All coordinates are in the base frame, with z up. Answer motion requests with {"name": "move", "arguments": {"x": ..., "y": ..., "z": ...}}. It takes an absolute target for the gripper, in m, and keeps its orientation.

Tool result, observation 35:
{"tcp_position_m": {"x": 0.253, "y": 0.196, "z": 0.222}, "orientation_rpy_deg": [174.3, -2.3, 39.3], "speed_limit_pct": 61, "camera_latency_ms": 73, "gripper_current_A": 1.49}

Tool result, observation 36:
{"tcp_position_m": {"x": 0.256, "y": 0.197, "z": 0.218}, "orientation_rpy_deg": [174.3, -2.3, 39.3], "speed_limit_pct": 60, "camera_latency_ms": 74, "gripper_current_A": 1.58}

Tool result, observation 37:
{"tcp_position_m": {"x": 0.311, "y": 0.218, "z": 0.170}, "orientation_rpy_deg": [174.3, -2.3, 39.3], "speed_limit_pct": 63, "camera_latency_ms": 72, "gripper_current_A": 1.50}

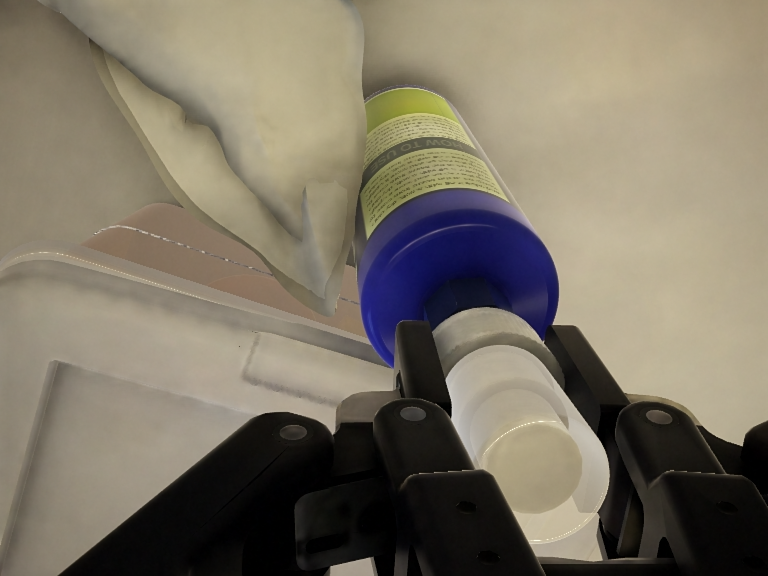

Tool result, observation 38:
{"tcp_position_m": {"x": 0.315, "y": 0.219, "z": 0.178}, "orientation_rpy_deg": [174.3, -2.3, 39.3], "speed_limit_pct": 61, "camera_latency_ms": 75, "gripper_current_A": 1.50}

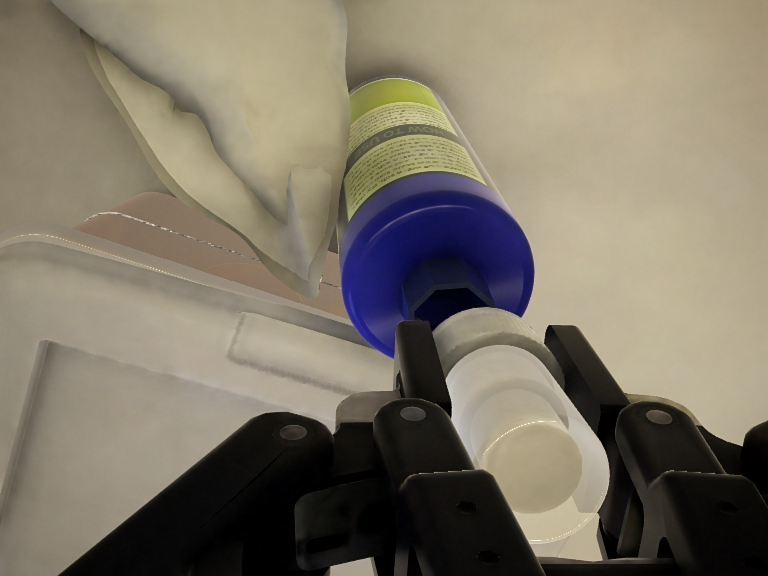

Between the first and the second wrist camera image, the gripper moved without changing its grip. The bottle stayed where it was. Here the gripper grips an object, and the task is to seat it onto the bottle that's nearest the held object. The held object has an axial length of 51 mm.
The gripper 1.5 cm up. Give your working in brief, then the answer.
Now at {"x": 0.315, "y": 0.219, "z": 0.178}
Move by {"x": 0.000, "y": 0.000, "z": 0.015}
x: 0.315 + 0.000 = 0.315
y: 0.219 + 0.000 = 0.219
z: 0.178 + 0.015 = 0.193
=> {"name": "move", "arguments": {"x": 0.315, "y": 0.219, "z": 0.193}}
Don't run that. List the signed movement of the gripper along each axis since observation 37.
{"x": 0.004, "y": 0.001, "z": 0.008}
